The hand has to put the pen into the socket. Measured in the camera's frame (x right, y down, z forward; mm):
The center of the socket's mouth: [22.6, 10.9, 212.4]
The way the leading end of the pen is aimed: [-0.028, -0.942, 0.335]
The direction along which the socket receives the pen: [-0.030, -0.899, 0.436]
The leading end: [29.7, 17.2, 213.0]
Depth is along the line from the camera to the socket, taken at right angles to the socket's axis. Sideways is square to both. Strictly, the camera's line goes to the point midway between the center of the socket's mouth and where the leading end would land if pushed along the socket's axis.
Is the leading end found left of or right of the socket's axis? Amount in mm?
6.4 mm right

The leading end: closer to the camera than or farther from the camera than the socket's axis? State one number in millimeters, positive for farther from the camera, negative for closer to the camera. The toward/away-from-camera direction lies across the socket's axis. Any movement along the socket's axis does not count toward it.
+4.2

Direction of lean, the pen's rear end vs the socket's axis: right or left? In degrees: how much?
1 deg left

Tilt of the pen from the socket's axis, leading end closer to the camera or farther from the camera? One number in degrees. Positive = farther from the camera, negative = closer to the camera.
-6
